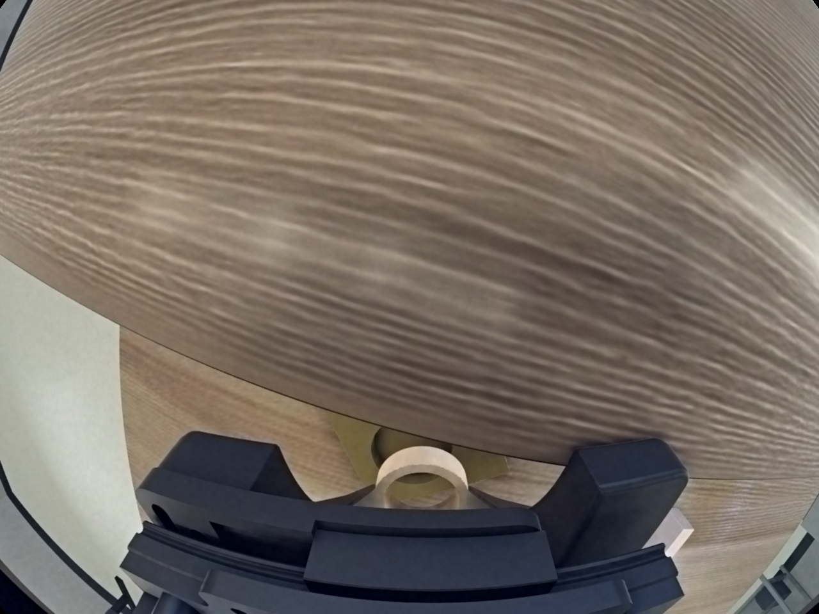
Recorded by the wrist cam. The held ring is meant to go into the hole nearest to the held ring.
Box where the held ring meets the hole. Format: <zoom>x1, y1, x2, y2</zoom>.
<zoom>330, 390, 520, 580</zoom>
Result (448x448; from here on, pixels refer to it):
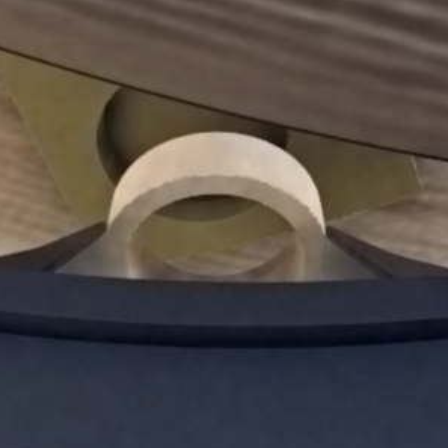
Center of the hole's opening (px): [191, 147]
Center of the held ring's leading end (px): [216, 216]
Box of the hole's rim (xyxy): [97, 63, 288, 221]
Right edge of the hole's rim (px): [287, 158]
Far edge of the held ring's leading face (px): [203, 290]
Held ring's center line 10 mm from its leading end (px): [215, 246]
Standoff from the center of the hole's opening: 34.8 mm
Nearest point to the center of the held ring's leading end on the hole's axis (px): [176, 235]
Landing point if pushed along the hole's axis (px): [225, 129]
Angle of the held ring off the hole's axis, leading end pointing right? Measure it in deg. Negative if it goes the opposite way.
-3.2
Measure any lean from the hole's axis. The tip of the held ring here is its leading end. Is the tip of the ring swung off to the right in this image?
No.
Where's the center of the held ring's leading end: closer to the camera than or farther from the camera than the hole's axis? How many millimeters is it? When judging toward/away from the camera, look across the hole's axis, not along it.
6.4 mm closer
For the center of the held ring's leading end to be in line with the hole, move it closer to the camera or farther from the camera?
Farther
